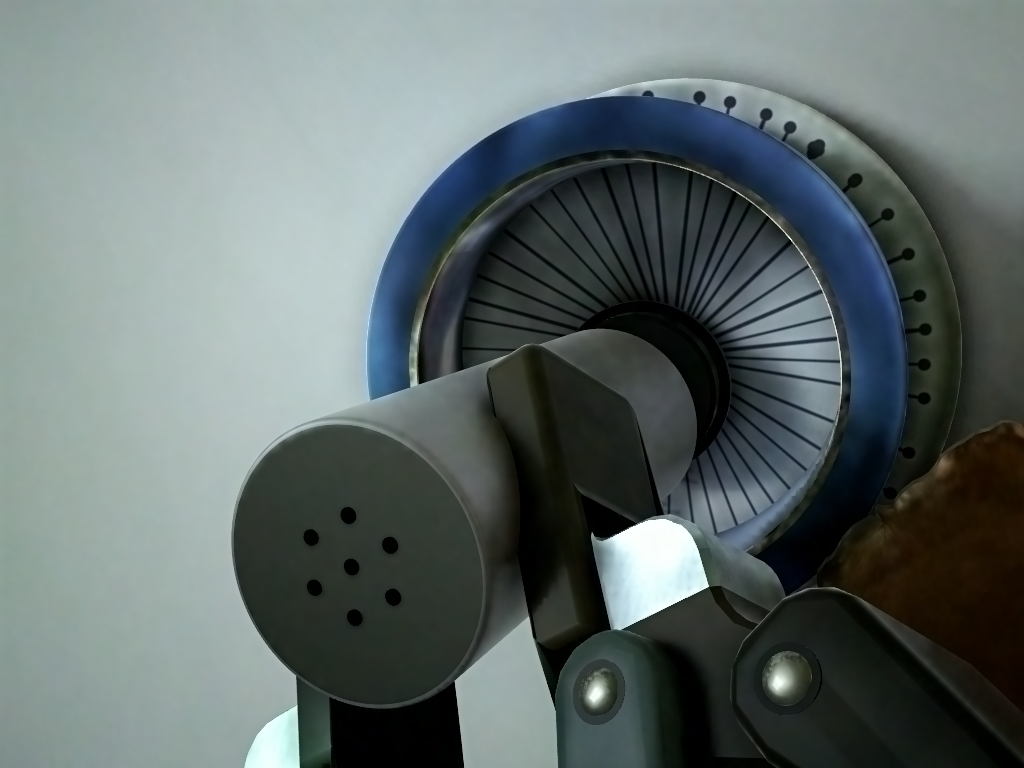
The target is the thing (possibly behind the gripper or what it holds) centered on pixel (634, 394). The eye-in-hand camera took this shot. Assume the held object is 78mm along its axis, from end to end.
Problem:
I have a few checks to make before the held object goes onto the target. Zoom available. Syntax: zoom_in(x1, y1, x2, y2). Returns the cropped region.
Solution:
zoom_in(180, 140, 710, 670)
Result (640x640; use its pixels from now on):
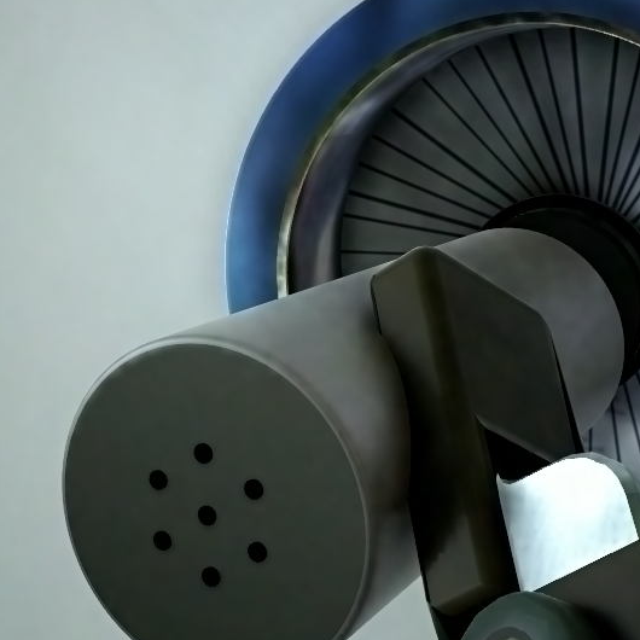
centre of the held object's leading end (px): [511, 342]
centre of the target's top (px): [549, 307]
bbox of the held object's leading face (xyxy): [406, 228, 623, 453]
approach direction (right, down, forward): [0.30, -0.16, 0.94]
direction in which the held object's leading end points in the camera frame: [0.41, -0.16, 0.90]
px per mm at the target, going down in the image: 6.4
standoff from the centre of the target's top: 2.53 cm
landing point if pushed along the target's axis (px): [548, 310]
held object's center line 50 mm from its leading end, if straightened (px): [401, 437]
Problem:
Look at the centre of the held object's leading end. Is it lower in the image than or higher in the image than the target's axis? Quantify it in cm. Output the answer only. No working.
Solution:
lower, 0.05 cm
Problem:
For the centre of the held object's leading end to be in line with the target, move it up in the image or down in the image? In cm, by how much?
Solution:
up, 0.05 cm
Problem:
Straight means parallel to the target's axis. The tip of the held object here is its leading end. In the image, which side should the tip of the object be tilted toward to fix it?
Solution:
Left
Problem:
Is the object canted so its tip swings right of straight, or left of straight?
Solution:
Right
